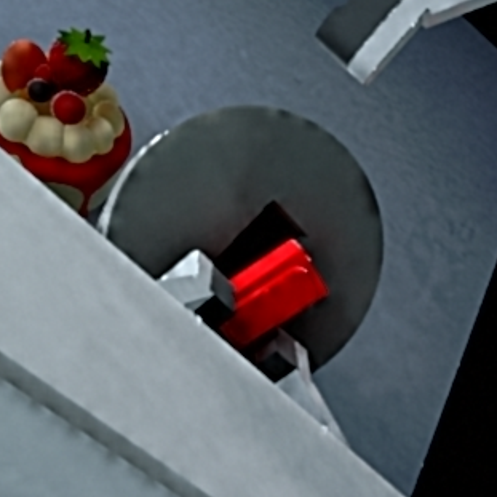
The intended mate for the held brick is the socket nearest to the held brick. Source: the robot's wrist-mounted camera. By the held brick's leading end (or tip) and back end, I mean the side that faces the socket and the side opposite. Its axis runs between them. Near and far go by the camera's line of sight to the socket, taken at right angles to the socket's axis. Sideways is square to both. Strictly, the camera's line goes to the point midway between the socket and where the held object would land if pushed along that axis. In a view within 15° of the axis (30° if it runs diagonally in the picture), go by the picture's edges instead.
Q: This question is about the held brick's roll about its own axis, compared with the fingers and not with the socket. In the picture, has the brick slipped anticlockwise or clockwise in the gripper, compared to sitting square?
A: clockwise
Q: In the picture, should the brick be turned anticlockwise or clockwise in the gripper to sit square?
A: anticlockwise
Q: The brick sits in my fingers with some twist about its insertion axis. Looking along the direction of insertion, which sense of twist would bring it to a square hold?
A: Counterclockwise
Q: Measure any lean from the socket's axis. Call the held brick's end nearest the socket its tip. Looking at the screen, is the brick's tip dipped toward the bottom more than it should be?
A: No
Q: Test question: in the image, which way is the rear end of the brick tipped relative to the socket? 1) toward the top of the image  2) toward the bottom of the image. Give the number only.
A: 2
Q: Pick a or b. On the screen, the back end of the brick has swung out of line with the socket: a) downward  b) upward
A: a
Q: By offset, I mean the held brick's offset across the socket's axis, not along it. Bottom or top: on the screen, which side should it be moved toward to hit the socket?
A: top
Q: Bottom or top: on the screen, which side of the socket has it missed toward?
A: bottom
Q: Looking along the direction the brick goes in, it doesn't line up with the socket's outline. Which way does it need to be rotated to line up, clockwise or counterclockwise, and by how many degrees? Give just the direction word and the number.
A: counterclockwise 11
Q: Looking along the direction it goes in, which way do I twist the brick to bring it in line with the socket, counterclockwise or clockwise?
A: Twist it 11° counterclockwise.
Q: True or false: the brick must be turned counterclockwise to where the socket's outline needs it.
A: True
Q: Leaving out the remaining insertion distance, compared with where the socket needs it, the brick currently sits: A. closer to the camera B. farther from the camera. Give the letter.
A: B
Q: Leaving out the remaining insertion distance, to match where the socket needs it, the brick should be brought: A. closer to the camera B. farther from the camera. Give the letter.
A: A
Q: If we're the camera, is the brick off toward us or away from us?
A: away from us
